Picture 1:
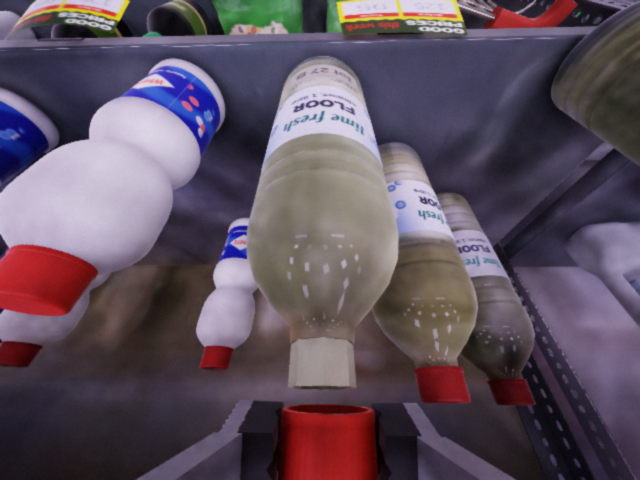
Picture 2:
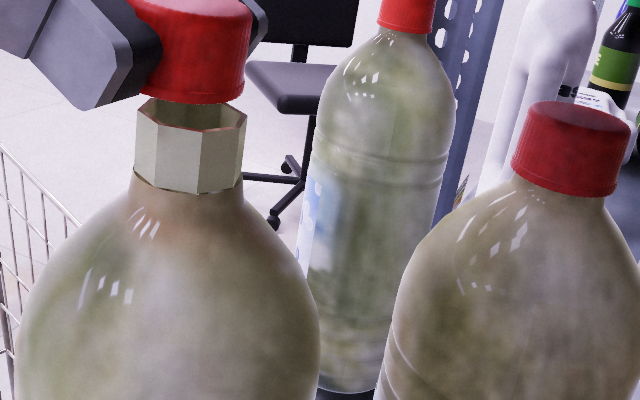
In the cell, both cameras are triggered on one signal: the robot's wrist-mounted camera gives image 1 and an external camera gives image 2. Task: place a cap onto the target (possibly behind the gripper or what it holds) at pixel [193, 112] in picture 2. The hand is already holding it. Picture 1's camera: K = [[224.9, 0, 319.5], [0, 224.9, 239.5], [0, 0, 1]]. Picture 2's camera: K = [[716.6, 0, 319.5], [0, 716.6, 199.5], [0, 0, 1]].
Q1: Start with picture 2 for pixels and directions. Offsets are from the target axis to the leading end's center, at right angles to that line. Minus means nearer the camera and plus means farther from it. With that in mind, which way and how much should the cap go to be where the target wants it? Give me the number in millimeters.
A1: -5.3 mm

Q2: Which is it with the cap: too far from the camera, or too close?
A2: Too far from the camera, 5.3 mm.

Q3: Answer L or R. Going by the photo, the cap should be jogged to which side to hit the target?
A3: R

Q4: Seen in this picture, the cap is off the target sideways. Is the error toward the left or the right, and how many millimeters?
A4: Toward the left, 4.2 mm

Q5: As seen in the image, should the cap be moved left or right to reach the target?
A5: Right

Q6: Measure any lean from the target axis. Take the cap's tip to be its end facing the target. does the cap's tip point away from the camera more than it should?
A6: yes

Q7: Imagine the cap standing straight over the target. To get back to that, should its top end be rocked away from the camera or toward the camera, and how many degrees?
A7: Away from the camera, 3 degrees.

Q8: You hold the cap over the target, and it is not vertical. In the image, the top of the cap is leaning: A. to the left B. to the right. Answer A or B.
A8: B

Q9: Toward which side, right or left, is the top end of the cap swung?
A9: right

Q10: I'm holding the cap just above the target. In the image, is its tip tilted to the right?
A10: No
